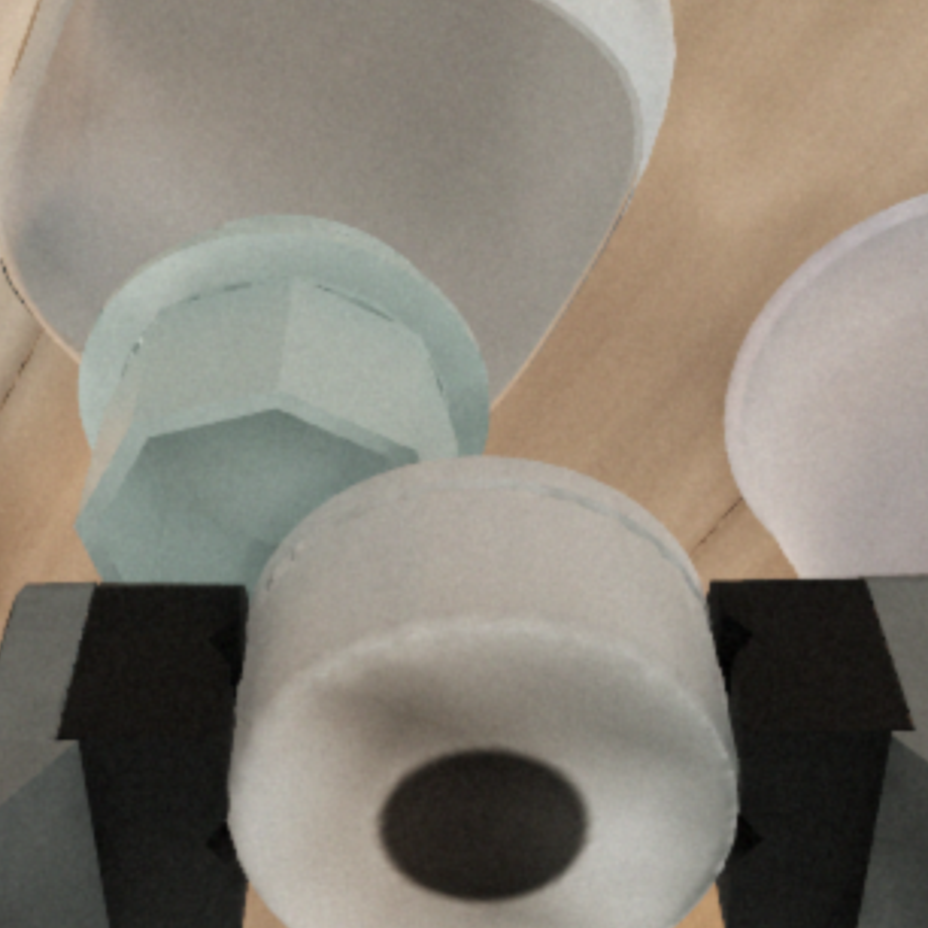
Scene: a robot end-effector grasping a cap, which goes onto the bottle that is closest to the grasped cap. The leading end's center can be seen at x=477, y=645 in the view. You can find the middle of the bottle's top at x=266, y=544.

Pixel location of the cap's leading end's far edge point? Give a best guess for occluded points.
x=460, y=812
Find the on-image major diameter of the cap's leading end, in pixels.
463
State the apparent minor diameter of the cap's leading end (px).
358
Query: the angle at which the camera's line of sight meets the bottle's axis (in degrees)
40.8
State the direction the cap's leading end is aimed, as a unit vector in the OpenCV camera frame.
[0.00, -0.57, 0.82]
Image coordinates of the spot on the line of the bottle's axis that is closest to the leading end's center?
x=261, y=587
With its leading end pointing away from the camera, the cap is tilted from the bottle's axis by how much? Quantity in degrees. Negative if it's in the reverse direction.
4.4
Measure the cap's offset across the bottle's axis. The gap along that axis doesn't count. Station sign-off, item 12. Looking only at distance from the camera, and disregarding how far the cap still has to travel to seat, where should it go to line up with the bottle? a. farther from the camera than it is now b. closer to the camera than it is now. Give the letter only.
b
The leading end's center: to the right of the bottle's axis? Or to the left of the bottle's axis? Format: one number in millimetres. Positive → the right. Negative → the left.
14.8
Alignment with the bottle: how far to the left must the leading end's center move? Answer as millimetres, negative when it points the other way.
14.8
